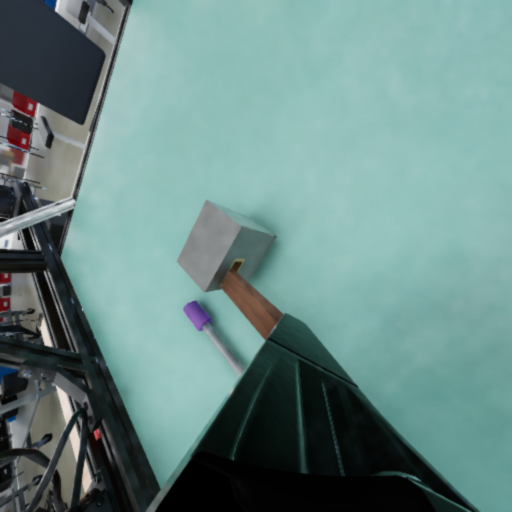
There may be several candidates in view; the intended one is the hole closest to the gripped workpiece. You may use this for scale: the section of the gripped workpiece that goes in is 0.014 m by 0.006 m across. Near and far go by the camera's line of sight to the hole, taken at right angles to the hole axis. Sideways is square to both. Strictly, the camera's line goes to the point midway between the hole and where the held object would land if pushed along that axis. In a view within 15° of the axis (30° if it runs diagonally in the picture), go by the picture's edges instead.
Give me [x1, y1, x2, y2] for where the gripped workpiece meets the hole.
[190, 260, 300, 370]
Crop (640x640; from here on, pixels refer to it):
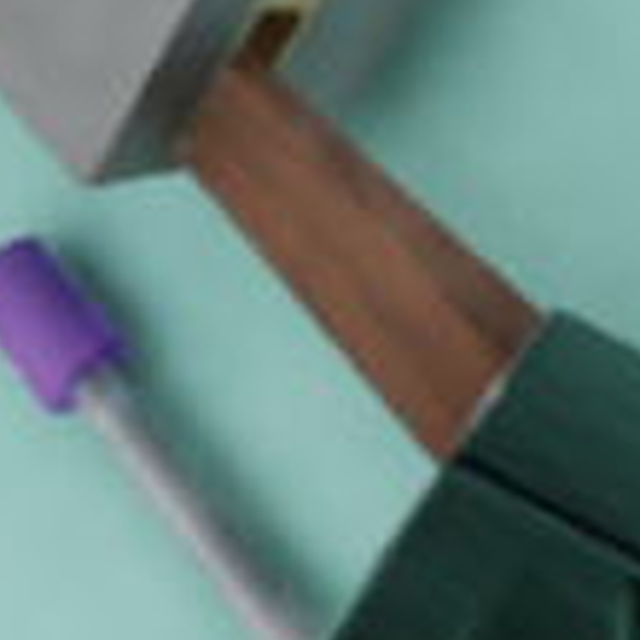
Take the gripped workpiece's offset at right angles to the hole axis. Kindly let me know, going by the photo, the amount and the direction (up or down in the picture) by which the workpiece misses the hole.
Down, 5 mm
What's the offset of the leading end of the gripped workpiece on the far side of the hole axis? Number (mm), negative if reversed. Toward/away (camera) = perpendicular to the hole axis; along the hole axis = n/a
-4
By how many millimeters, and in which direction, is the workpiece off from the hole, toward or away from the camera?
4 mm toward the camera
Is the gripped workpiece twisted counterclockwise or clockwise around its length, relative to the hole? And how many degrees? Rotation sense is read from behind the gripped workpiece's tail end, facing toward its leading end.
14 degrees counterclockwise
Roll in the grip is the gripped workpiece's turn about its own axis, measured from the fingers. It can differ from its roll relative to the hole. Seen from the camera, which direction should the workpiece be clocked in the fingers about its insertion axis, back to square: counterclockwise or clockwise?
clockwise
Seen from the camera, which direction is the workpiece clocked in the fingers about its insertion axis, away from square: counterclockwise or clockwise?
counterclockwise
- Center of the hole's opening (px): (247, 73)
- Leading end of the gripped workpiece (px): (212, 107)
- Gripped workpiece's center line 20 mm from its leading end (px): (354, 251)
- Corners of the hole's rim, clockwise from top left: (261, 8), (308, 8), (234, 132), (185, 139)
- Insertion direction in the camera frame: [-0.70, -0.57, 0.43]
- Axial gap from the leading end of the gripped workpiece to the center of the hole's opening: 2 mm
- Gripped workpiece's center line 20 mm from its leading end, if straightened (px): (357, 249)
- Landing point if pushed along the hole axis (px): (201, 95)
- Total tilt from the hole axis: 1 degree
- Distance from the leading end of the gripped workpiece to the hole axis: 6 mm
